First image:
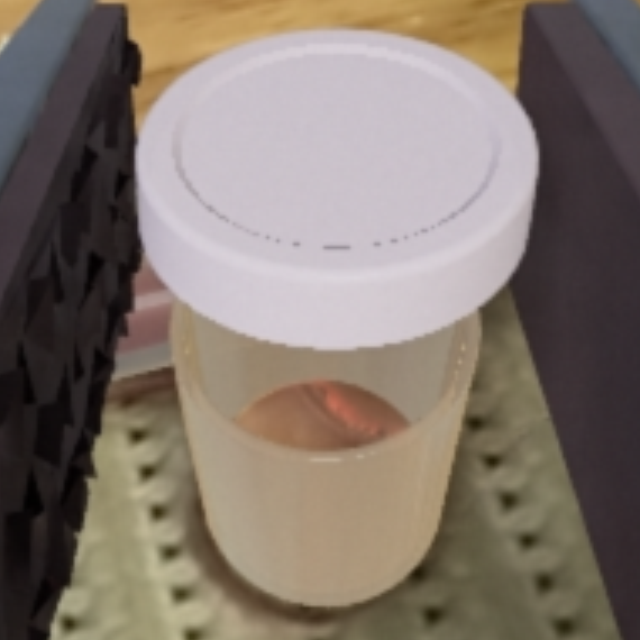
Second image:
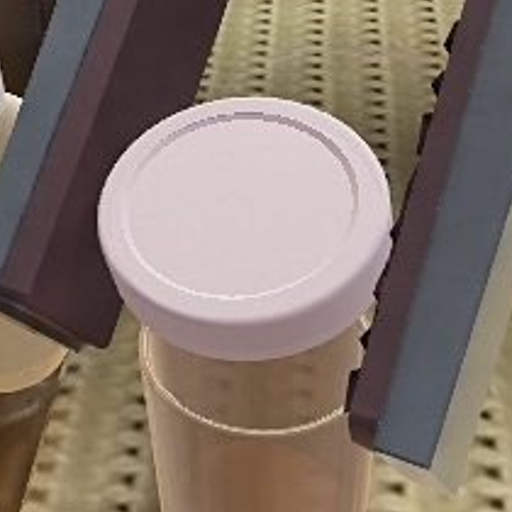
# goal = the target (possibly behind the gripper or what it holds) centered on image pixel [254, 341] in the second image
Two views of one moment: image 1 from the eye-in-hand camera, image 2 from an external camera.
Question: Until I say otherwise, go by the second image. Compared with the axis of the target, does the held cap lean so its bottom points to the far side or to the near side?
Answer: Far side

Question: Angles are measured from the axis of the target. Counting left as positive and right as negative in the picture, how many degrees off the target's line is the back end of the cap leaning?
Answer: 6.0°
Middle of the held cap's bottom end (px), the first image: x=331, y=210
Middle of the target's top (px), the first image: x=323, y=319
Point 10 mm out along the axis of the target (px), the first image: x=325, y=239
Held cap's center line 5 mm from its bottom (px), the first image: x=333, y=146
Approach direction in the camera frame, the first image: [0.08, 0.53, 0.84]
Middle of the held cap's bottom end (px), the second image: x=245, y=238
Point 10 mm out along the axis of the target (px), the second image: x=250, y=263
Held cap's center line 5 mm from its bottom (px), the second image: x=237, y=204
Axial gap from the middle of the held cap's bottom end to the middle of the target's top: 13.0 mm
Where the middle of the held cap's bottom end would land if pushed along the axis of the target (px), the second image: x=250, y=341
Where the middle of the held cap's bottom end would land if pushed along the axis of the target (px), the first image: x=328, y=317
